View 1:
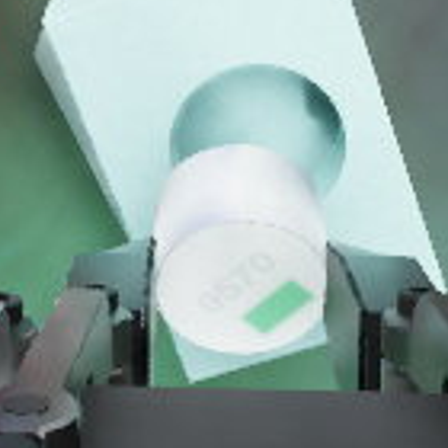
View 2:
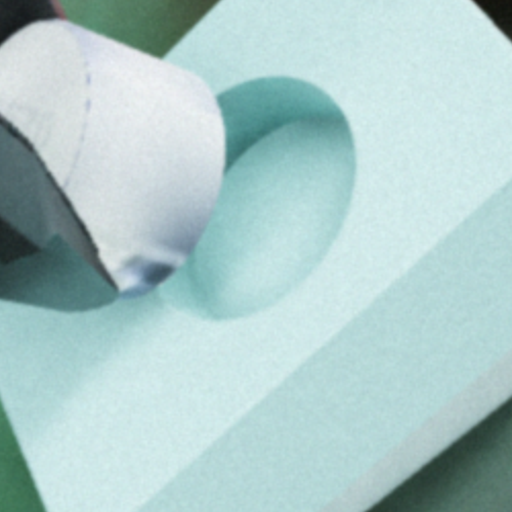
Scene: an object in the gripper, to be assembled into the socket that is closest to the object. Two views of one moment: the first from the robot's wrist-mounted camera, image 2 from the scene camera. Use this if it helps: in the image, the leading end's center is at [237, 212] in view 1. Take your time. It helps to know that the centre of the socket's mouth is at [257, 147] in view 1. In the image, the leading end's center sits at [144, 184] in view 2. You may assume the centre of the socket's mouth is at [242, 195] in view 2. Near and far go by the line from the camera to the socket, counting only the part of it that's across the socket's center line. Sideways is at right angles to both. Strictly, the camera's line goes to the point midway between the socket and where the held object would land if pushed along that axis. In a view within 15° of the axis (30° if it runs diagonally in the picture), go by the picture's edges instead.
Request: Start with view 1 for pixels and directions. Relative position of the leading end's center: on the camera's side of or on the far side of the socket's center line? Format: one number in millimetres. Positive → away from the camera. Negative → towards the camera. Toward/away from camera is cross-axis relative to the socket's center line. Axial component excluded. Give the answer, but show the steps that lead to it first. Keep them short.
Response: View 1: leading end at [237, 212], socket at [257, 147]
View 2: leading end at [144, 184], socket at [242, 195]
Let g be the gap along the axis, d the offset away from view 1's camera, and s the offset to the right in view 1
s ≈ -4.8 mm
In view 1 it looks 12.0 mm out along the axis: 0.41 g + 0.91 d + 0.02 s = 12.0
In view 2 it looks 11.7 mm out along the axis: 0.68 g + 0.4 d - 0.61 s = 11.7
Solving: g = 6.9 mm, d = 10.2 mm
Answer: 10.2

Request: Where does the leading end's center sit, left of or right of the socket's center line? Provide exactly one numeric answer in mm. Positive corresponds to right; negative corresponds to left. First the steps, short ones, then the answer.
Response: Leading end at [237, 212], socket at [257, 147]
Gap along the axis ≈ 6.9 mm
Pushed straight in, it lands at [236, 195]
Its miss has a component of 24.3 px left
Scale that way ≈ 5.09 px/mm
Offset = 24.3 / 5.09 = 4.8 mm
Answer: -4.8

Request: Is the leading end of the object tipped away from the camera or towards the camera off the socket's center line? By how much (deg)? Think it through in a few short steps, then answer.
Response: If it were straight, the object would be seen about 27° from end-on
It's seen about 39° from end-on
Its tail end leans 39 - 27 = 12° away from the camera, so its leading end points towards the camera
Answer: 12 degrees towards

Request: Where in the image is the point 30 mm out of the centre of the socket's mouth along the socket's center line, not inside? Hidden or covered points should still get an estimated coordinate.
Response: [264, 219]

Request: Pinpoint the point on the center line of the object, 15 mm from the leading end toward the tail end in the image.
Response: [239, 264]

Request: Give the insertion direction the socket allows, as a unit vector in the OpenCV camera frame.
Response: [0.03, -0.30, 0.96]

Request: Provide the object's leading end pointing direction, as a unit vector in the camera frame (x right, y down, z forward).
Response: [0.02, -0.48, 0.88]

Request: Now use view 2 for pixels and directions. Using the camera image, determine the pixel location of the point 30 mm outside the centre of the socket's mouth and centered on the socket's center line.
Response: [94, 99]

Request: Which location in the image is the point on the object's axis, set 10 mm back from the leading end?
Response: [84, 162]

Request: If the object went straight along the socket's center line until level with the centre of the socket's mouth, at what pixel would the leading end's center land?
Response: [175, 203]
